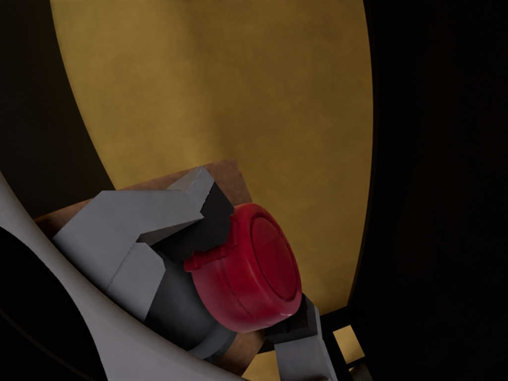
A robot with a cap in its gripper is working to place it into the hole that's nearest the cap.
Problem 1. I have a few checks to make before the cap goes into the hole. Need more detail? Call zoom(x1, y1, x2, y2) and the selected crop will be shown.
zoom(40, 71, 350, 381)
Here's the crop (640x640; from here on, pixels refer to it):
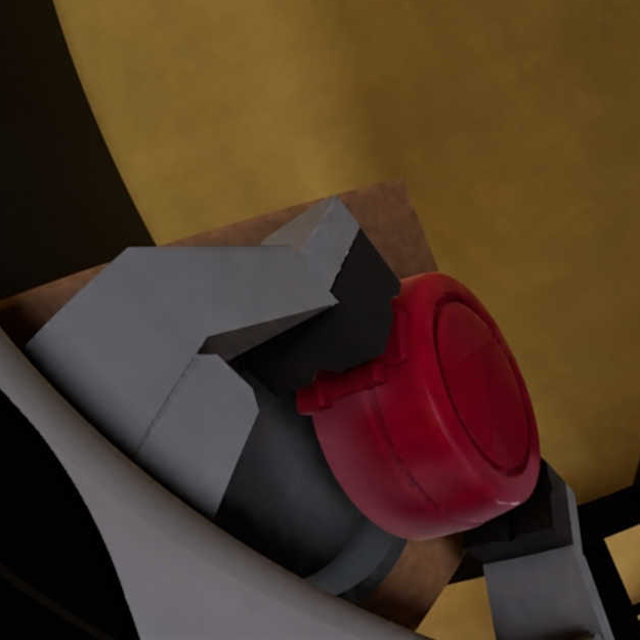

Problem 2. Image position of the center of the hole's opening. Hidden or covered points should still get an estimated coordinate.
(317, 469)

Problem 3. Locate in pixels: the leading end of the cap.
(393, 415)

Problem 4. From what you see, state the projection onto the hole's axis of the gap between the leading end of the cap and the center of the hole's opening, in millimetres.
7.7 mm

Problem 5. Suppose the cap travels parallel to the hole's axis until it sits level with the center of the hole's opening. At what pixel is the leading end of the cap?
(361, 417)

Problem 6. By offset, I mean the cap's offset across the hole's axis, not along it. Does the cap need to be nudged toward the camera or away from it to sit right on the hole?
Toward it

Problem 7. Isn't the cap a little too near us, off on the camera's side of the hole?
No

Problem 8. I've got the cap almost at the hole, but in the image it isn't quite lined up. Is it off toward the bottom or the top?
top

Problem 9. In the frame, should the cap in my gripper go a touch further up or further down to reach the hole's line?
down

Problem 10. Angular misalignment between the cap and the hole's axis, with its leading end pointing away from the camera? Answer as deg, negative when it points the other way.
-7

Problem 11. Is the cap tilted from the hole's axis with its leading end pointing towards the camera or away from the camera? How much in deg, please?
Towards, 7°

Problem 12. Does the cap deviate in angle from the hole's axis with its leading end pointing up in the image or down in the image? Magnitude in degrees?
Down, 14°

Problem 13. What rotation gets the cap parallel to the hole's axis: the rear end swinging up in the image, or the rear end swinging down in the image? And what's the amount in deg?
Down, 14°
